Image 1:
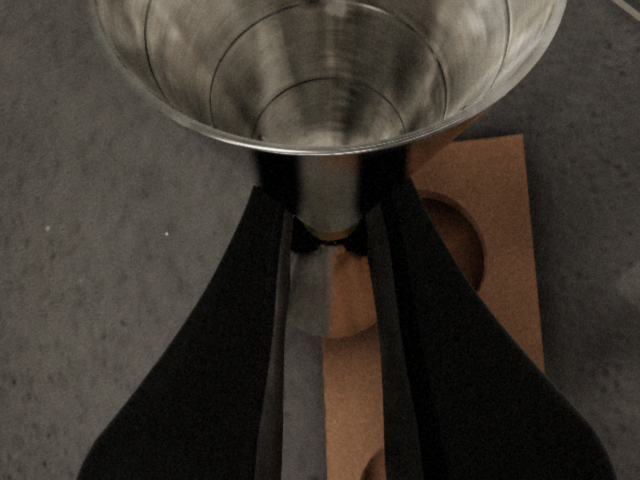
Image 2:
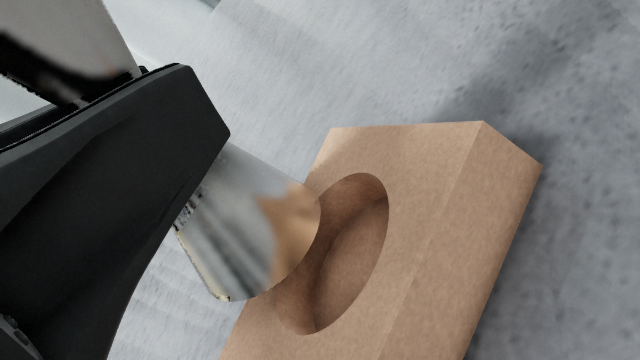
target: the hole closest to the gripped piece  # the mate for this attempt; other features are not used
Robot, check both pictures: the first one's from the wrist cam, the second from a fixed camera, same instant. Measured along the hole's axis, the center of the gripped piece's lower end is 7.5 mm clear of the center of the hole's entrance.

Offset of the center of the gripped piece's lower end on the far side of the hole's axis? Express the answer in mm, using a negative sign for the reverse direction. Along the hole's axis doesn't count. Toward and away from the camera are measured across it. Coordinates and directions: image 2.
+25.2
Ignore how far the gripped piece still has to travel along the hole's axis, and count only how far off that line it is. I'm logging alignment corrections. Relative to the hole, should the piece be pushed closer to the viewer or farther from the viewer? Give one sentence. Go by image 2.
It should be pushed closer to the viewer.
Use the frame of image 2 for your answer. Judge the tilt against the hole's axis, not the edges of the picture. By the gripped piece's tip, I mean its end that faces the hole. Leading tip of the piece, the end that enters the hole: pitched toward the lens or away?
Away
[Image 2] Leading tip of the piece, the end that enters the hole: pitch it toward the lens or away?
Toward the lens
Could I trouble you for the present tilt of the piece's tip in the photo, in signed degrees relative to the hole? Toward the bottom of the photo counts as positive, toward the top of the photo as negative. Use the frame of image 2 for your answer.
+14°
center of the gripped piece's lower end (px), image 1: (332, 273)
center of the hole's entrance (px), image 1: (413, 257)
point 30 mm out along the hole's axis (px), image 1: (405, 249)
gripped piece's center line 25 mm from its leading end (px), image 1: (331, 247)
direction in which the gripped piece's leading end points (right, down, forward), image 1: [0.03, 0.35, 0.94]
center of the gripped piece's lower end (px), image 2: (259, 238)
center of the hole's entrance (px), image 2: (327, 250)
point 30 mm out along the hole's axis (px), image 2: (230, 198)
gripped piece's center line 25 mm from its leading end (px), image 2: (204, 184)
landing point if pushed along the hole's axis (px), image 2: (280, 249)
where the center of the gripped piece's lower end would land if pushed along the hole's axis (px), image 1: (337, 274)
